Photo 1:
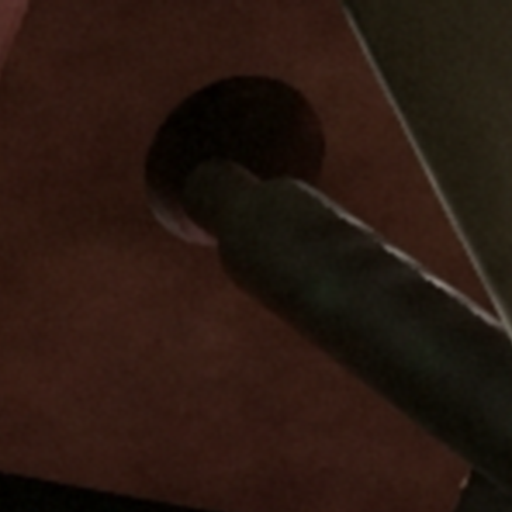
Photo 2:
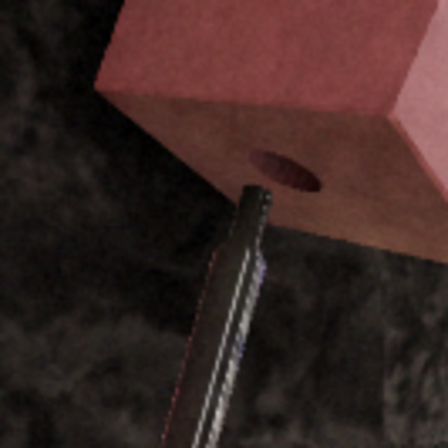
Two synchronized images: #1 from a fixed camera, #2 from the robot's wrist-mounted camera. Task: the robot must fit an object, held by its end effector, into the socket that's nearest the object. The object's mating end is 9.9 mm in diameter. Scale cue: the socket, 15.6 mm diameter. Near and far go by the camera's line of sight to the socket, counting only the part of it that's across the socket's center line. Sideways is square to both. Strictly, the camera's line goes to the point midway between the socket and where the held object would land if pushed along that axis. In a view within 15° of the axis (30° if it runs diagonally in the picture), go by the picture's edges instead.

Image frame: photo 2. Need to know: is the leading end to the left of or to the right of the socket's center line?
left
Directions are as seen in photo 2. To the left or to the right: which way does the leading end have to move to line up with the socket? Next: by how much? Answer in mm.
right, 3.0 mm
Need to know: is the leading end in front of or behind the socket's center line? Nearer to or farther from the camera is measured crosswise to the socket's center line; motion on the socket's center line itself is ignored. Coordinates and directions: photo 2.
in front
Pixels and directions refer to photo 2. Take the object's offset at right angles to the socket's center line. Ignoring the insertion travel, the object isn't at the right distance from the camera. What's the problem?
It's too close to the camera.
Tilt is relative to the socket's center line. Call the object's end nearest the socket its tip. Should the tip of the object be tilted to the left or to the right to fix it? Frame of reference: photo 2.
The tip should be tilted to the right.
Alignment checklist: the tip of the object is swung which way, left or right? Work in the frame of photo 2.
left
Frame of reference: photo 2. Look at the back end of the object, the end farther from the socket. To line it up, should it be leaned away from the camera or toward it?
Away
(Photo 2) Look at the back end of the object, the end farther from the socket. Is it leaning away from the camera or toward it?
Toward it
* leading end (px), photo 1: x=216, y=193
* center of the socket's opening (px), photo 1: x=234, y=161
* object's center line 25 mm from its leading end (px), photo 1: x=333, y=280
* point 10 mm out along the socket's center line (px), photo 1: x=276, y=218
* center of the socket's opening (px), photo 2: x=284, y=171
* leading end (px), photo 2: x=257, y=192
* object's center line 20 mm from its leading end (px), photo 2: x=229, y=295
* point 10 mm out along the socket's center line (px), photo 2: x=263, y=222
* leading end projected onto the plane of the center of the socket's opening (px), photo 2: x=270, y=160
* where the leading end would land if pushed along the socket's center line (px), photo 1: x=191, y=159
